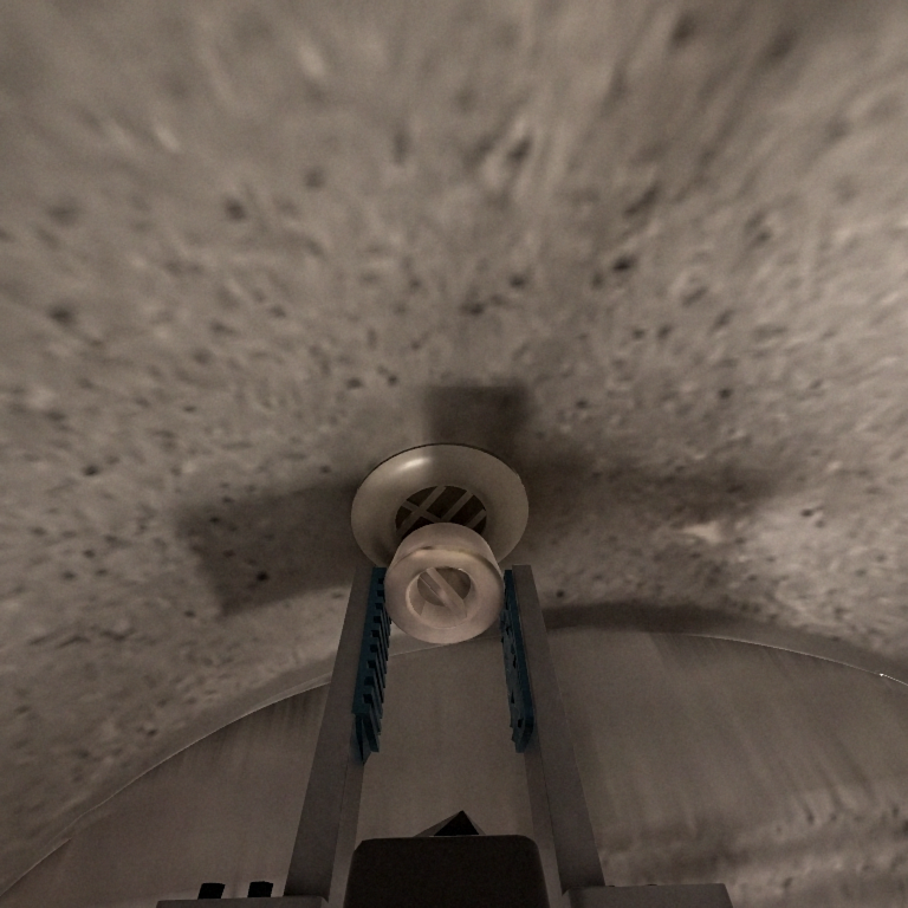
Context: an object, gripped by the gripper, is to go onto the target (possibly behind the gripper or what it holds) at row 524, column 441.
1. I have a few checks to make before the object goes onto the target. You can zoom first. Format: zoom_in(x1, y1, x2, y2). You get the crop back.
zoom_in(300, 440, 590, 730)
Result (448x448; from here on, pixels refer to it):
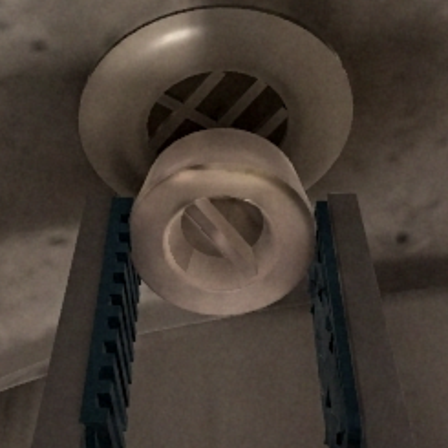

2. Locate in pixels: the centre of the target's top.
(218, 131)

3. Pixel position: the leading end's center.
(222, 192)

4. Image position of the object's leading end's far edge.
(227, 254)

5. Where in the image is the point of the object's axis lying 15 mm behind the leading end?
(222, 240)

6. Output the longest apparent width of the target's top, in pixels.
260 px

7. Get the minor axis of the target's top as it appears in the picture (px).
196 px

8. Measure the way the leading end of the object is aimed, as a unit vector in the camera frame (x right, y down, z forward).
[-0.02, -0.36, 0.93]

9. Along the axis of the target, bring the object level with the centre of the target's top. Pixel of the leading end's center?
(220, 168)

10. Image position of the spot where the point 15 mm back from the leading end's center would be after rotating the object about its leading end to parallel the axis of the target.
(228, 251)

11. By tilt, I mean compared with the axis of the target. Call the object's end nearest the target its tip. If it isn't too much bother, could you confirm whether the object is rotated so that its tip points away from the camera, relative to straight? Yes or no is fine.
Yes

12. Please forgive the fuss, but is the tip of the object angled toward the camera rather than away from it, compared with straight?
No

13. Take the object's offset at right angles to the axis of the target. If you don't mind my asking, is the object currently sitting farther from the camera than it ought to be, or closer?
farther

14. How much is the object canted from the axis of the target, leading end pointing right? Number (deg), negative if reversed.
3
